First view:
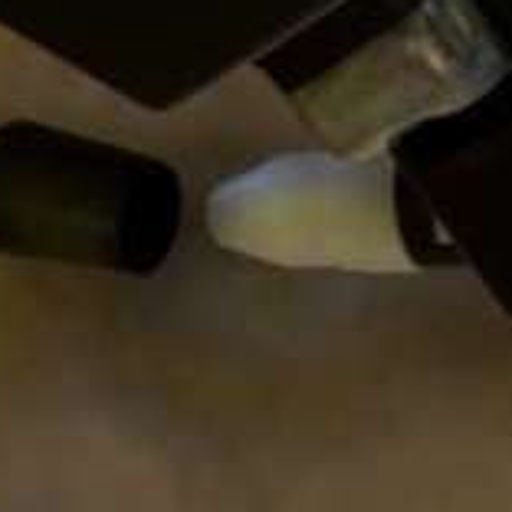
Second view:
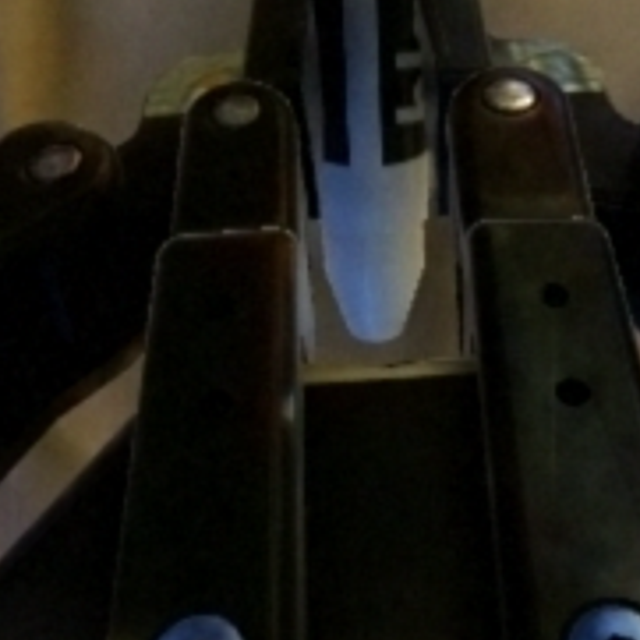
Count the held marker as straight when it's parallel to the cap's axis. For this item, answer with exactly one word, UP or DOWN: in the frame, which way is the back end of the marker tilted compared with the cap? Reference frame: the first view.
UP
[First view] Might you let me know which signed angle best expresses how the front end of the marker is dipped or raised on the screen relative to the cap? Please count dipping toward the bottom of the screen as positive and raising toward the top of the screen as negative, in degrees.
+12°
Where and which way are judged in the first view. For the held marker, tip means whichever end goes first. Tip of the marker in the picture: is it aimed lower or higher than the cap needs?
lower
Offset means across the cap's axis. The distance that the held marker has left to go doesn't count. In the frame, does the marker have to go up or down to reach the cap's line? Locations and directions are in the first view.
It has to go down in the frame.
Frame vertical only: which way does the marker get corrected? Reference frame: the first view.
Toward the bottom
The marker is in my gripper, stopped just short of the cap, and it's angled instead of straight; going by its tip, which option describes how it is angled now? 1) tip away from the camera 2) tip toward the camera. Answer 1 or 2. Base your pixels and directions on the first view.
1
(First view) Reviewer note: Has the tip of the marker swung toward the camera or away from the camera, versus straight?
The tip has swung 8° away from the camera.
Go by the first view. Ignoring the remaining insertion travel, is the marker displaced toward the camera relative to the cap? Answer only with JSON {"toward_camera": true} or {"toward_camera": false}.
{"toward_camera": false}
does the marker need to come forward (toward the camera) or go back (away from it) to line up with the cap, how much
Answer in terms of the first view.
forward, 7.1 mm
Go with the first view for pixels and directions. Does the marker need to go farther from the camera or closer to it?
Closer to the camera, by 7.1 mm.
